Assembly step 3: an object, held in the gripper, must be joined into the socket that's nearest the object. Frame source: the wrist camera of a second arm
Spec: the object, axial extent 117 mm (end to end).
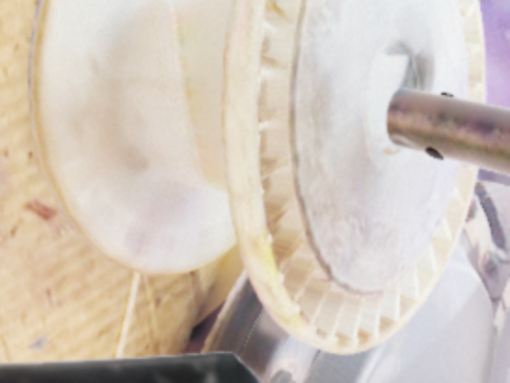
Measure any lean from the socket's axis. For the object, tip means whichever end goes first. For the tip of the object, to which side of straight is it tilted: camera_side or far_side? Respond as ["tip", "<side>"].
["tip", "far_side"]
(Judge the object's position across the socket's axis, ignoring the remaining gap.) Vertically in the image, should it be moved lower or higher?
Higher
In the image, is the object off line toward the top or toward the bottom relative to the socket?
Toward the bottom
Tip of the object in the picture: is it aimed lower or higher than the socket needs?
higher
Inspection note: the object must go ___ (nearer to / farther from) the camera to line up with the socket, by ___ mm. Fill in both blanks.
Farther from, 2.5 mm
